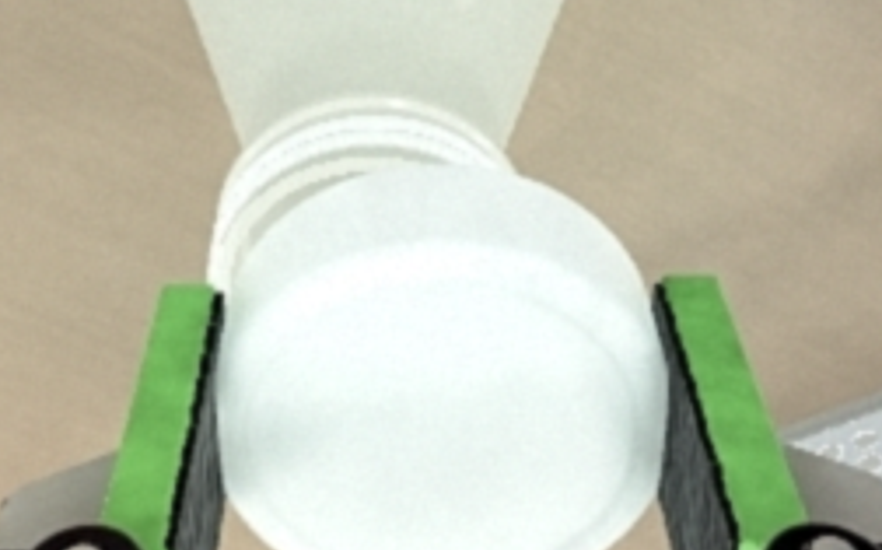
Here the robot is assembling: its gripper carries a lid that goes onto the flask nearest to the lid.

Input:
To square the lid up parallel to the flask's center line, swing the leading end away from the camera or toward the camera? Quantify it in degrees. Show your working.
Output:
Leading end at (435,341)
10 mm back along its center line: (438,394)
If it were straight, that would be at (439,392)
The difference has a component of 2.1 px away from the camera
At about 6.59 px/mm, that's 2.1 / 6.59 = 0.3 mm
Its tail end leans asin(0.3 / 10) = 2° that way, so its leading end points toward the camera
=> away, 2°

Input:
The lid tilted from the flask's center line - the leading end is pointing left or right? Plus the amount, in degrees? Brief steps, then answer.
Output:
Leading end at (435,341)
10 mm back along its center line: (438,394)
If it were straight, that would be at (439,392)
The difference has a component of 0.8 px left
At about 8.29 px/mm, that's 0.8 / 8.29 = 0.1 mm
Its tail end leans asin(0.1 / 10) = 1° that way, so its leading end points right
=> right, 1°

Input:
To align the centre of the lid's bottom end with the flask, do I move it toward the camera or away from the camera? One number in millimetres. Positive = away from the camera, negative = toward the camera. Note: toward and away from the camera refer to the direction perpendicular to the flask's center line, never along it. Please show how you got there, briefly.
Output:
Leading end at (435,341), flask at (374,297)
Gap along the axis ≈ 18.6 mm
Pushed straight on, it lands at (430,259)
Its miss has a component of 35.9 px toward the camera
Scale that way ≈ 5.9 px/mm
Offset = 35.9 / 5.9 = 6.1 mm
=> 6.1

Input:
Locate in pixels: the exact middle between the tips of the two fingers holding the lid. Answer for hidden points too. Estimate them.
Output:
(436,342)

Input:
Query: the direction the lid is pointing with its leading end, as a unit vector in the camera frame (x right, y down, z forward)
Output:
[0.02, -0.46, 0.89]

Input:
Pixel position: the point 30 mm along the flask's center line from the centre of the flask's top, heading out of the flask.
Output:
(373,441)

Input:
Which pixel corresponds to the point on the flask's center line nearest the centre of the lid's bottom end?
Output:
(374,381)
